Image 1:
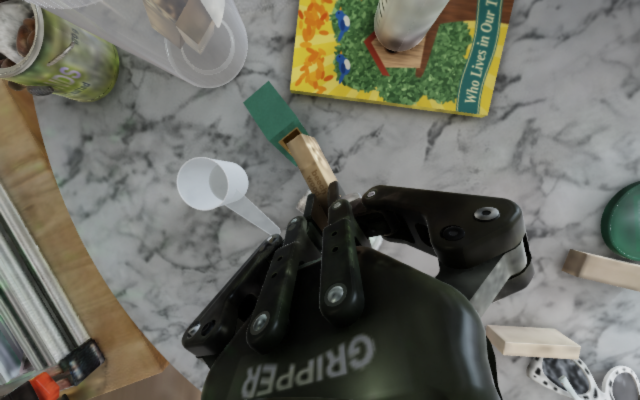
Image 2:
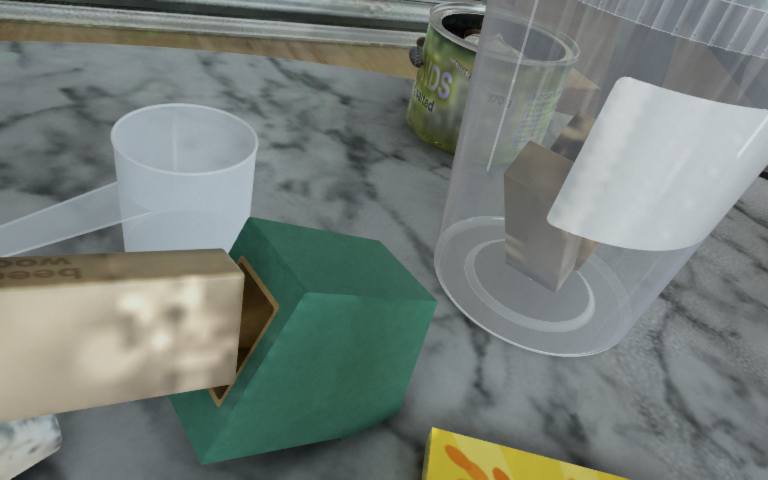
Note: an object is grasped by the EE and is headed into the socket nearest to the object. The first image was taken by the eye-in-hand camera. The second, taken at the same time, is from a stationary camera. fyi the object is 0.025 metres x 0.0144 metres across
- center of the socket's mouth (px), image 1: (295, 143)
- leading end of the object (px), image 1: (301, 140)
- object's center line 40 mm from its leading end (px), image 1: (324, 186)
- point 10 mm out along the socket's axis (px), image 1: (301, 152)
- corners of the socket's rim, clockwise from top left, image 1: (279, 142), (296, 128), (309, 145), (294, 157)
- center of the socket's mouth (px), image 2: (230, 330)
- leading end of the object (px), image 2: (230, 314)
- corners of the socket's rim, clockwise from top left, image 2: (240, 260), (275, 309), (219, 401), (190, 349)
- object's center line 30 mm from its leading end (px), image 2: (66, 331)
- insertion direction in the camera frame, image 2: [0.64, 0.12, 0.76]
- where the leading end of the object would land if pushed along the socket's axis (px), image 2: (259, 315)
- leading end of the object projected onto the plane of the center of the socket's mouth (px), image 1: (296, 133)
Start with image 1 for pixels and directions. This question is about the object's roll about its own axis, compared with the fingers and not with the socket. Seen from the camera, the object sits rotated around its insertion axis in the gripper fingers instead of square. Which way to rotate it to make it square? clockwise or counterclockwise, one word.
clockwise
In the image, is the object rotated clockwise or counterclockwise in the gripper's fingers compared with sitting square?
counterclockwise
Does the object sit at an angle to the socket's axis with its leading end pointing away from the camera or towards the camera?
towards
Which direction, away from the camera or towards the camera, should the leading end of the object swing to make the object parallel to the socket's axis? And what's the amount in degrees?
away, 18°
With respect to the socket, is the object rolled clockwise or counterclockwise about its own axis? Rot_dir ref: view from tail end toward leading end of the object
counterclockwise
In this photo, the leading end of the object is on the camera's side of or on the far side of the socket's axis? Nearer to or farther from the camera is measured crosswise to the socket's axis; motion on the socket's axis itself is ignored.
camera's side
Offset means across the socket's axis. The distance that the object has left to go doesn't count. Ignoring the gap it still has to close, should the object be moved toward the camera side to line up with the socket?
No
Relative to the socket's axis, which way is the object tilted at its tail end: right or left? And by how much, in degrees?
left, 9°
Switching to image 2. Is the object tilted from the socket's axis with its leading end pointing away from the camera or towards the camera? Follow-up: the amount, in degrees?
towards, 19°
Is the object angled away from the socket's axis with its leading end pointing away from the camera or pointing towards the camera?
towards
